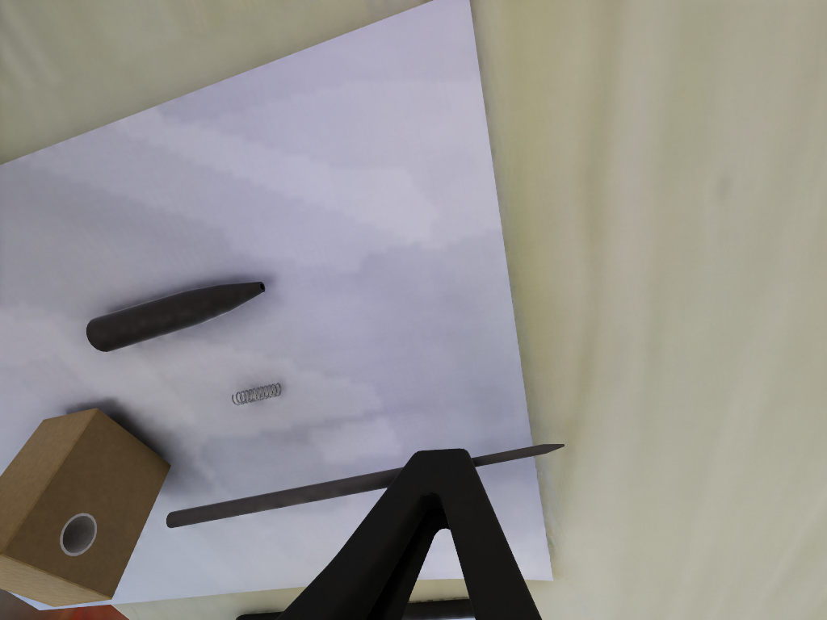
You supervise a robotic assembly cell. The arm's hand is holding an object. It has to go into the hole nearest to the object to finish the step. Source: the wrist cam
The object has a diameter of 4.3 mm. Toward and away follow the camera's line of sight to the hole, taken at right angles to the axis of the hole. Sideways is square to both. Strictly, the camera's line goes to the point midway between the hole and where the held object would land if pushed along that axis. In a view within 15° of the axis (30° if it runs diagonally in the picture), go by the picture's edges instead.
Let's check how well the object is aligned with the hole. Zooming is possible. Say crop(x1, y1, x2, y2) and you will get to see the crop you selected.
crop(30, 300, 350, 620)
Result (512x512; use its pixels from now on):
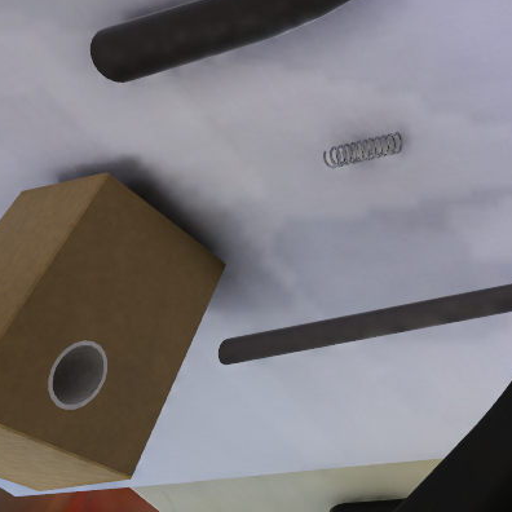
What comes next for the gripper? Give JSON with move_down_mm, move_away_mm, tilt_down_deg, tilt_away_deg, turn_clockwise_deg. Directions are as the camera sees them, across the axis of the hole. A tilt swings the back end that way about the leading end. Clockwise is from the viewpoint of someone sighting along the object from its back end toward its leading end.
{"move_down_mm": -0.3, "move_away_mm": -1.6, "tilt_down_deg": 1, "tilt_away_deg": 0, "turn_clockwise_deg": 0}
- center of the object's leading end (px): (227, 351)
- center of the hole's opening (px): (79, 374)
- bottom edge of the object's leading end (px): (226, 365)
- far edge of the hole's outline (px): (103, 370)
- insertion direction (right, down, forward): [-0.96, 0.22, 0.16]
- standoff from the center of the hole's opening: 30.1 mm
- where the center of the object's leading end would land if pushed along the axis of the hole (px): (87, 374)
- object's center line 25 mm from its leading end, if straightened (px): (352, 331)
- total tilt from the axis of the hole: 1.2°
